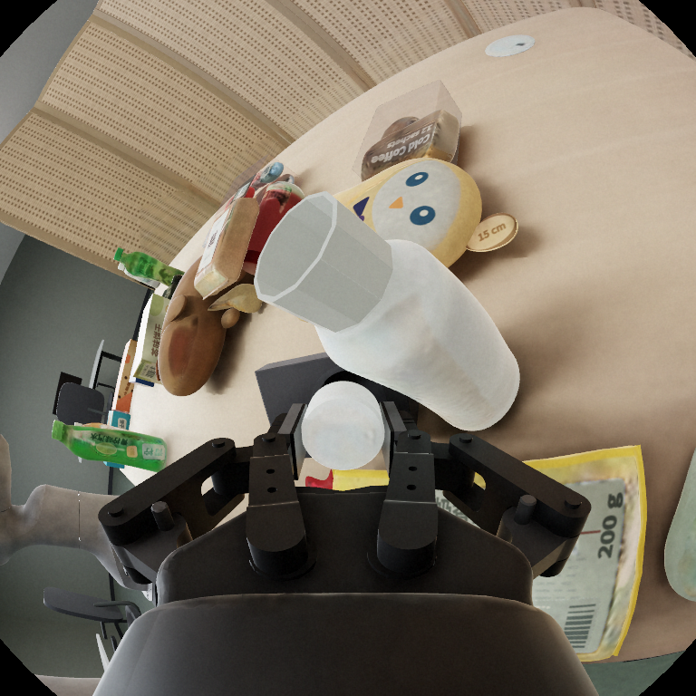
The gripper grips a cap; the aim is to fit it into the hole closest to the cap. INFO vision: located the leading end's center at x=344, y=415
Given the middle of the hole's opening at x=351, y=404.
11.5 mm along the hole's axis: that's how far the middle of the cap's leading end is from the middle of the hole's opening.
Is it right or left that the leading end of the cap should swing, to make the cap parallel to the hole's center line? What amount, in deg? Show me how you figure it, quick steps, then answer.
Leading end at x=344, y=415
20 mm back along its center line: x=342, y=431
If it were straight, that would be at x=338, y=431
The difference has a component of 4.4 px right
At about 2.2 px/mm, that's 4.4 / 2.2 = 2.0 mm
Its rear end leans asin(2.0 / 20) = 6° that way, so its leading end points left
Answer: right, 6°
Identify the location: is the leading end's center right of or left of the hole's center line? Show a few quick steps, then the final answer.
Leading end at x=344, y=415, hole at x=351, y=404
Gap along the axis ≈ 11.5 mm
Pushed straight in, it lands at x=346, y=407
Its miss has a component of 3.6 px left
Scale that way ≈ 1.83 px/mm
Offset = 3.6 / 1.83 = 2.0 mm
Answer: left
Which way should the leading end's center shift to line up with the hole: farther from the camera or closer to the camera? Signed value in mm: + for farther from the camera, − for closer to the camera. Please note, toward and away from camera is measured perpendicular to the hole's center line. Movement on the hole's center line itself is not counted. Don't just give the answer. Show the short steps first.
Leading end at x=344, y=415, hole at x=351, y=404
Gap along the axis ≈ 11.5 mm
Pushed straight in, it lands at x=346, y=407
Its miss has a component of 4.5 px farther from the camera
Scale that way ≈ 1.7 px/mm
Offset = 4.5 / 1.7 = 2.6 mm
Answer: -2.6
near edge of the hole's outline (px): x=362, y=371
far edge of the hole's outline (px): x=341, y=434
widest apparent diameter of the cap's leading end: 72 px
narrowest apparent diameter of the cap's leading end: 67 px
